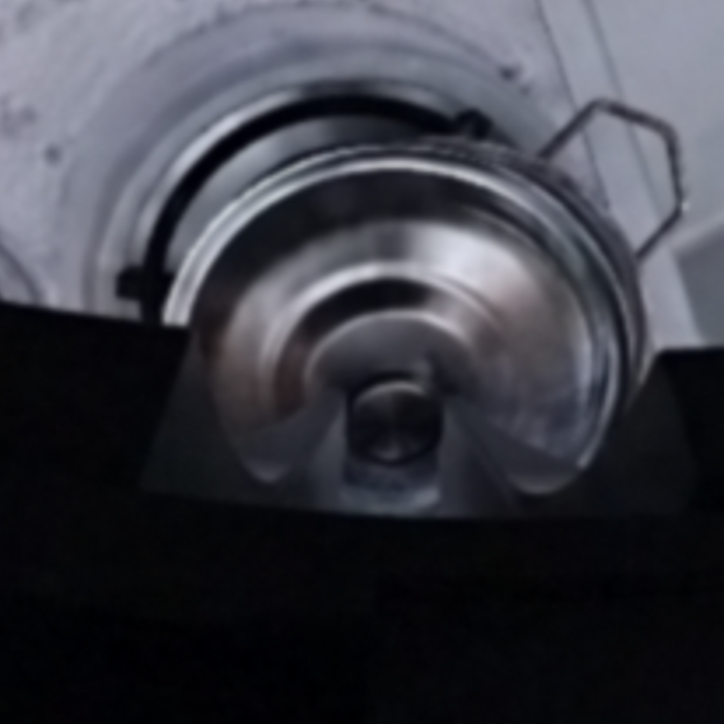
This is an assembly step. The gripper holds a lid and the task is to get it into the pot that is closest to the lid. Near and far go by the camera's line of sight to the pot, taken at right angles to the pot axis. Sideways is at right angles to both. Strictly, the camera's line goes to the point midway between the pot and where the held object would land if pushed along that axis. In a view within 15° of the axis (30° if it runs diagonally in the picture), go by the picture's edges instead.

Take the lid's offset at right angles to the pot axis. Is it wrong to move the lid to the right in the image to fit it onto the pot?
No
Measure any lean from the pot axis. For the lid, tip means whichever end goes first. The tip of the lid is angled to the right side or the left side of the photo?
It is angled to the right side.
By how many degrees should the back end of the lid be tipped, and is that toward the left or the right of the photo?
10°, toward the right.
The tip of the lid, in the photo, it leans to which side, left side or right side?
right
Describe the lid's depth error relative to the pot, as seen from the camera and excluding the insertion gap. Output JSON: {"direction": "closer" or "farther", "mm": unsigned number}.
{"direction": "closer", "mm": 9.5}
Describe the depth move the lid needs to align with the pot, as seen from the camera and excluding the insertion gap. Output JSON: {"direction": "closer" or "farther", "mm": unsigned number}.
{"direction": "farther", "mm": 9.5}
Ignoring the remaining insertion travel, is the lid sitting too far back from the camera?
No.
